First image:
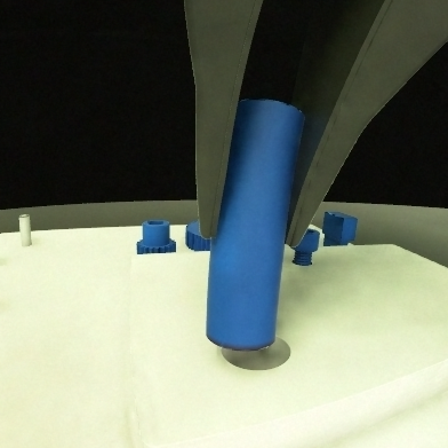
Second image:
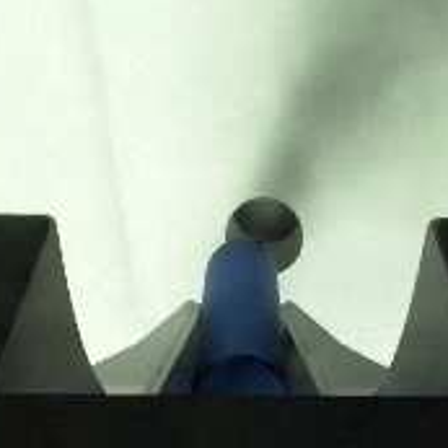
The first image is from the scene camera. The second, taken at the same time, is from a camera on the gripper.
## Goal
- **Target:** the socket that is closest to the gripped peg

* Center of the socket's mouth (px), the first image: (256, 348)
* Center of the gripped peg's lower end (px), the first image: (240, 337)
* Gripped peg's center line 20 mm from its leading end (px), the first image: (247, 247)
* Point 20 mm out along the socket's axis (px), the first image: (258, 273)
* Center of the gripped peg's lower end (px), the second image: (241, 277)
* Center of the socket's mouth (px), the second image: (264, 236)
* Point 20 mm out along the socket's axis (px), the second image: (259, 289)
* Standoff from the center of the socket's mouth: 7 mm
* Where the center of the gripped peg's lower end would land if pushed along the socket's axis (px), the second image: (243, 259)
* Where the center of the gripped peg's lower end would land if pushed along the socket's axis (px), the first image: (241, 362)
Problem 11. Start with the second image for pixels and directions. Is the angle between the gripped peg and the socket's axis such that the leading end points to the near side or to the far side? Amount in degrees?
Far side, 9°
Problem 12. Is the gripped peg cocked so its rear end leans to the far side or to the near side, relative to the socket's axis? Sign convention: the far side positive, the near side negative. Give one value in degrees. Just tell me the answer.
-9
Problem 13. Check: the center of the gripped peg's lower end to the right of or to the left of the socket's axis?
Left
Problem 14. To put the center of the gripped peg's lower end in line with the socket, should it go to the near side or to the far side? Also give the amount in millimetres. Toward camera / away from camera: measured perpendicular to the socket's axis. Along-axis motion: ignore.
Near side, 6 mm
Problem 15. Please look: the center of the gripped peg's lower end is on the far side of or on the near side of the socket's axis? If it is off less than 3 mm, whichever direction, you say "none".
Far side
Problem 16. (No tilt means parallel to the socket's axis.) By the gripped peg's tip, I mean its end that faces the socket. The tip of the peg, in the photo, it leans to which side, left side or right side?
left
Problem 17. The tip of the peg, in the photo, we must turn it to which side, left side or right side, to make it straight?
right
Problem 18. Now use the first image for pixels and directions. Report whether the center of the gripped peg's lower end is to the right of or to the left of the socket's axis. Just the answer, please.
Left
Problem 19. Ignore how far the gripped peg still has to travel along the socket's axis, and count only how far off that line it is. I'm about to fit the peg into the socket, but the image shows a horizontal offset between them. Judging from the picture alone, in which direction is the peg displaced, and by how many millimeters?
Left, 4 mm.
